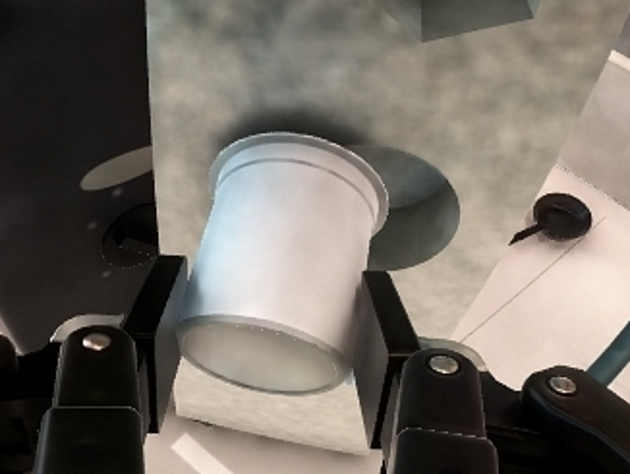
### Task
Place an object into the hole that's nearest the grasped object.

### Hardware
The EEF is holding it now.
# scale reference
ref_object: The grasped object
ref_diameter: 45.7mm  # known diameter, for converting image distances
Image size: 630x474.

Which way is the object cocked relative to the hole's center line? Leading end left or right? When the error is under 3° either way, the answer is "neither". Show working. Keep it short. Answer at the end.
Leading end at [298, 195]
30 mm back along its center line: [273, 298]
If it were straight, that would be at [274, 291]
The difference has a component of 0.5 px left
At about 4.55 px/mm, that's 0.5 / 4.55 = 0.1 mm
Its rear end leans asin(0.1 / 30) = 0° that way
Answer: neither
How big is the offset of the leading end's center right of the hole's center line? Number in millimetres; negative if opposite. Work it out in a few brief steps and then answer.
Leading end at [298, 195], hole at [369, 215]
Gap along the axis ≈ 1.7 mm
Pushed straight in, it lands at [299, 191]
Its miss has a component of 73.9 px left
Scale that way ≈ 3.92 px/mm
Offset = 73.9 / 3.92 = 18.9 mm
Answer: -18.9
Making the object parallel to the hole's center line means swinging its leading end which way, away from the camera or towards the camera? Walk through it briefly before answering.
Leading end at [298, 195]
30 mm back along its center line: [273, 298]
If it were straight, that would be at [274, 291]
The difference has a component of 7.9 px away from the camera
At about 2.6 px/mm, that's 7.9 / 2.6 = 3.0 mm
Its rear end leans asin(3.0 / 30) = 6° that way, so its leading end points towards the camera
Answer: Away
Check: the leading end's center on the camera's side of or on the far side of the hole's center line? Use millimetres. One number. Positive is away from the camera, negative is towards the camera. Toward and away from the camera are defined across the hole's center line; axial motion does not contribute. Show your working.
Leading end at [298, 195], hole at [369, 215]
Gap along the axis ≈ 1.7 mm
Pushed straight in, it lands at [299, 191]
Its miss has a component of 11.7 px towards the camera
Scale that way ≈ 2.76 px/mm
Offset = 11.7 / 2.76 = 4.2 mm
Answer: -4.2
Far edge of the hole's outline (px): [356, 270]
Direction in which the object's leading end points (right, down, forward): [0.20, -0.77, 0.61]
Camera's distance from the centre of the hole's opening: 15.0 cm
